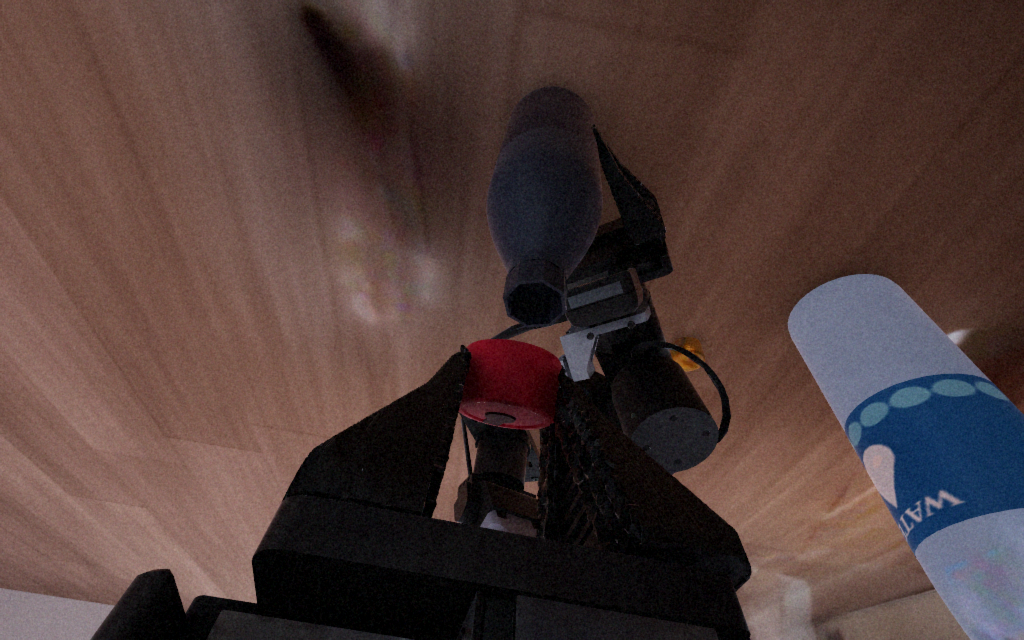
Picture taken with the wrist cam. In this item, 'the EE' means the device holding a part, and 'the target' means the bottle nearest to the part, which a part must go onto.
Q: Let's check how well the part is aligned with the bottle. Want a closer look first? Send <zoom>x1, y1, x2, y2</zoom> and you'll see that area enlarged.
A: <zoom>350, 190, 660, 500</zoom>
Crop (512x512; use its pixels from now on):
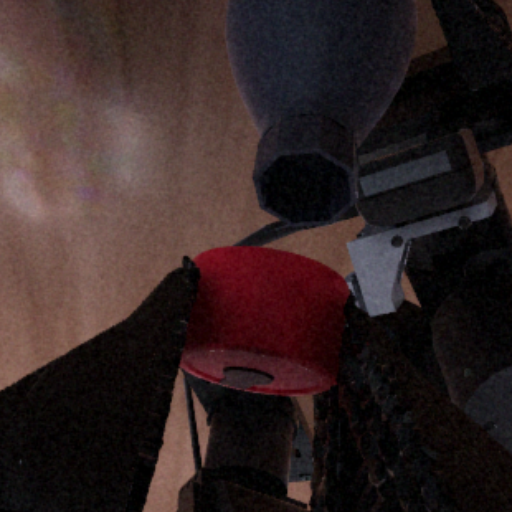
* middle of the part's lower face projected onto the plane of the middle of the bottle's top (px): (285, 154)
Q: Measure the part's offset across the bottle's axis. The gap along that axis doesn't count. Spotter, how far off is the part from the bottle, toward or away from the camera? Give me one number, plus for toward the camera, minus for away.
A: +10 mm
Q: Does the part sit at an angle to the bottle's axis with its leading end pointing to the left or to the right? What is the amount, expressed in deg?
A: right, 3 degrees
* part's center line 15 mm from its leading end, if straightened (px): (261, 340)
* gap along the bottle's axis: 41 mm
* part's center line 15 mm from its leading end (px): (256, 353)
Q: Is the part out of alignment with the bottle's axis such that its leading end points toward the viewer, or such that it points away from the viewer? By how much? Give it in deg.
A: toward, 21 degrees
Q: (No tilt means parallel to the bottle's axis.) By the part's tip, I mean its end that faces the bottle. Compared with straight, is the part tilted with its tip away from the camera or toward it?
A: It's tilted with its tip toward the camera.
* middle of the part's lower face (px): (269, 279)
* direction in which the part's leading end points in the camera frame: [0.16, -0.88, 0.45]
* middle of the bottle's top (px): (305, 189)
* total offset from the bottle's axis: 12 mm
